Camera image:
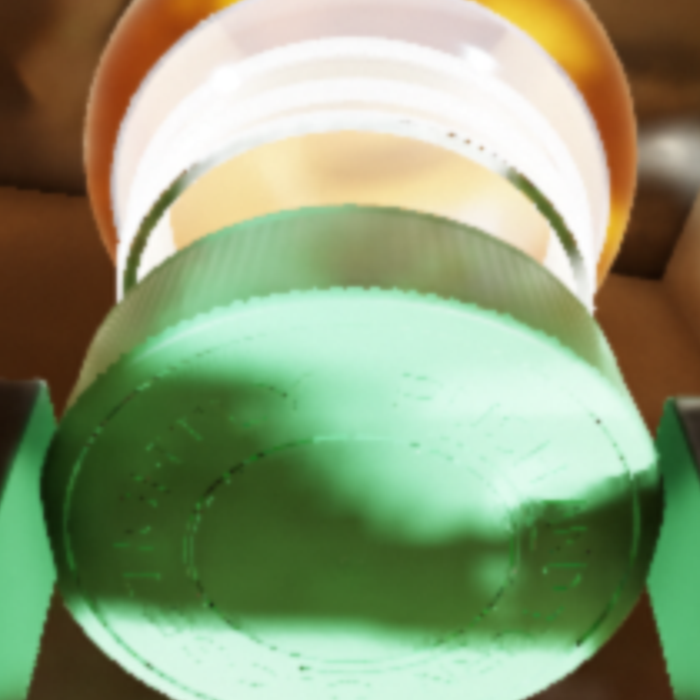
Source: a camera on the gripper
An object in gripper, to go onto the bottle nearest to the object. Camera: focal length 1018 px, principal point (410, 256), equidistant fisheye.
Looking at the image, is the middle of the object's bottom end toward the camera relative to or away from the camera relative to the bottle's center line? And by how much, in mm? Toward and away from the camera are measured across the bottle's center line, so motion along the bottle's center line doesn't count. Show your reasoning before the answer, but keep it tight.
Leading end at (350, 453), bottle at (355, 338)
Gap along the axis ≈ 10.8 mm
Pushed straight on, it lands at (351, 397)
Its miss has a component of 59.7 px away from the camera
Scale that way ≈ 6.07 px/mm
Offset = 59.7 / 6.07 = 9.8 mm
So: away, 9.8 mm

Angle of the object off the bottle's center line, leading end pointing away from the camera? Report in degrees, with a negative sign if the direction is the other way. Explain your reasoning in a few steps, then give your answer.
If it were straight, the object would be seen about 43° from end-on
It's seen about 40° from end-on
Its rear end leans 43 - 40 = 3° toward the camera, so its leading end points away from the camera
So: 3

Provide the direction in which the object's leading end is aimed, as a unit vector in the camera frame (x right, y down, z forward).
[-0.06, -0.49, 0.87]

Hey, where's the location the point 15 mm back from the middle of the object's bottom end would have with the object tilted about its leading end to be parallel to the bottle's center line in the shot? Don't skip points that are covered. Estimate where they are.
(348, 543)
